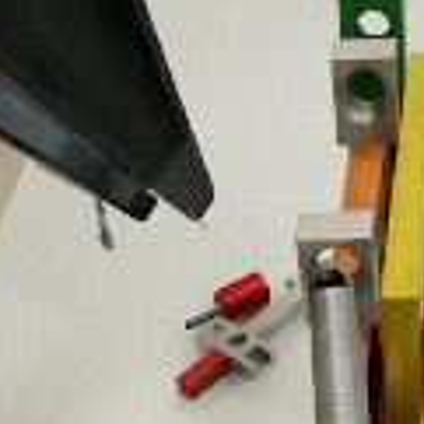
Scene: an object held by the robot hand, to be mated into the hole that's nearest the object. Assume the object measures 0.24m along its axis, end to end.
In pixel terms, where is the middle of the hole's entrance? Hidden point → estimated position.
(336, 274)
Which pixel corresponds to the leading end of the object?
(329, 270)
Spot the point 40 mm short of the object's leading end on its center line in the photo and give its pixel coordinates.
(340, 403)
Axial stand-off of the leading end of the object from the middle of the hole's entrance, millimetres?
4.0 mm
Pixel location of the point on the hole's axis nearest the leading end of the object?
(334, 288)
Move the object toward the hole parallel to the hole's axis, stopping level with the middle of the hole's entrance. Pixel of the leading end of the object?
(331, 257)
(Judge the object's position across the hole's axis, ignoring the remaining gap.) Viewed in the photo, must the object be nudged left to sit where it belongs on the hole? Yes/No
No
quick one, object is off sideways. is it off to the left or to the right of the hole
to the left
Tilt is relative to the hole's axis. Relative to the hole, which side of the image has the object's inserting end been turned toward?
Left
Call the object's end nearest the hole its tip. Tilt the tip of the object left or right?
Right
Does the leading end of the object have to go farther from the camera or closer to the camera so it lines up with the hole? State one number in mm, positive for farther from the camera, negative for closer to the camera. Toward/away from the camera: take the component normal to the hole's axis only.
3.1
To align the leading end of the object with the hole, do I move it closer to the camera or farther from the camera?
Farther
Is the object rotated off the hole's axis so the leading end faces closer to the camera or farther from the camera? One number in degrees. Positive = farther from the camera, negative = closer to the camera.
7
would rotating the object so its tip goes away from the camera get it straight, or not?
no
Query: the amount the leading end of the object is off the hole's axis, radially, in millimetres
3.4 mm
